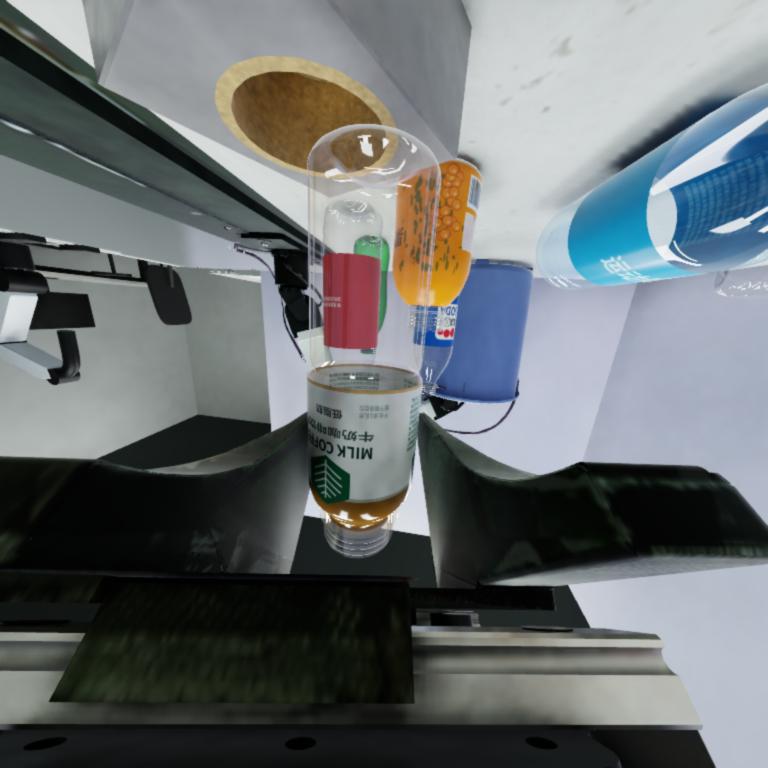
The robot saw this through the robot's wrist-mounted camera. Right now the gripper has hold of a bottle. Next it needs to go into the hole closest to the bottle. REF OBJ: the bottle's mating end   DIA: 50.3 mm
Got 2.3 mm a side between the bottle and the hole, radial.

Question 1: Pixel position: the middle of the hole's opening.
(314, 136)

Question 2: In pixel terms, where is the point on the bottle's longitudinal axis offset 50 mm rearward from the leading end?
(369, 298)

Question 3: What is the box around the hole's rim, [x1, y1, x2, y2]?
[231, 71, 386, 173]

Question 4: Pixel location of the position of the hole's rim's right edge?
(385, 147)

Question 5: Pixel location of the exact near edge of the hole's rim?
(304, 73)

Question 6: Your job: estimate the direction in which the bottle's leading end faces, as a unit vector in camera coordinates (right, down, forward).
[0.06, -0.96, -0.25]

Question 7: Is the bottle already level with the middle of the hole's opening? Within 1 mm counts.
No

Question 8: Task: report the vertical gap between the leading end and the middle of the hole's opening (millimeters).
8 mm

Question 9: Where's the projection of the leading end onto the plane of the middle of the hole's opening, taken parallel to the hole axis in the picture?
(376, 135)

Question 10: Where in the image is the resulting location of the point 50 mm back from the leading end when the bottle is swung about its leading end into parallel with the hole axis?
(370, 298)

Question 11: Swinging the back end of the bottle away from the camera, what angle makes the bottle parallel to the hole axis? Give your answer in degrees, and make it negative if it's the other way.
1

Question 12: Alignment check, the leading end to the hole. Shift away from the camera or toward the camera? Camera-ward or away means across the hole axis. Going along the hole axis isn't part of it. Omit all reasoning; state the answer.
Away

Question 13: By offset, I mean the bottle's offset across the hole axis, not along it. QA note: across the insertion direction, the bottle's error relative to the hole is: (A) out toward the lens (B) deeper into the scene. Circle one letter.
A
